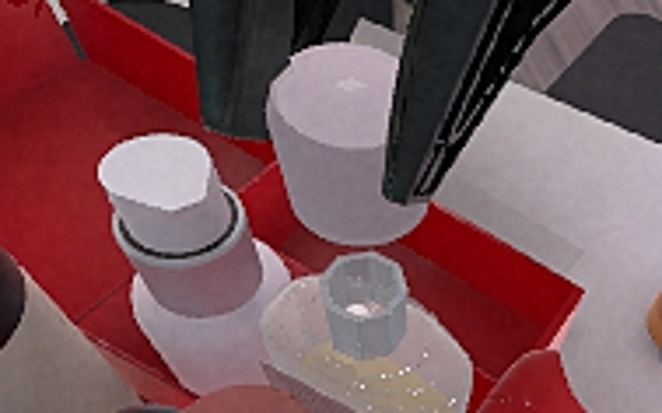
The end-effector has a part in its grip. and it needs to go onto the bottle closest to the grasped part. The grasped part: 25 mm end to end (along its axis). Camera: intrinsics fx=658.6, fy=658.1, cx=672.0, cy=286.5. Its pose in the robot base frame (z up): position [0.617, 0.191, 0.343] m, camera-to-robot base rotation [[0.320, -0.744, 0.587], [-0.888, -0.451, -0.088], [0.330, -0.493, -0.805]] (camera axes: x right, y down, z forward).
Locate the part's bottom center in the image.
(361, 192)
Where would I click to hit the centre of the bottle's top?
(364, 285)
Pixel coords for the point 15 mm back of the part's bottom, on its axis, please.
(355, 132)
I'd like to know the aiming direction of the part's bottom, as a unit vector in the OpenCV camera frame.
[-0.32, 0.48, 0.82]
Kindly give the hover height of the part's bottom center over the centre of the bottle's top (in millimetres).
31.3
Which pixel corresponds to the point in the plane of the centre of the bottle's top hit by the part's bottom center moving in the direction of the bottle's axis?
(369, 285)
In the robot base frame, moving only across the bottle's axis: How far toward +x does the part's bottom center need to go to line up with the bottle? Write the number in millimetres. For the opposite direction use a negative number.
-0.5
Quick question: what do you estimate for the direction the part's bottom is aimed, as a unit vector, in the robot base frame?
[0.02, 0.00, -1.00]
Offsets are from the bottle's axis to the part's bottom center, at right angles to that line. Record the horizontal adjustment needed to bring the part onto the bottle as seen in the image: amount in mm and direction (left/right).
1.0 mm left
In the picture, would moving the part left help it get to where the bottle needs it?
Yes
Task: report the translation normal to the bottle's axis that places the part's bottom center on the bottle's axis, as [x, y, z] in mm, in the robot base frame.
[-0.5, 0.9, 0.0]
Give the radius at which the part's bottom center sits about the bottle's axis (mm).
1.0
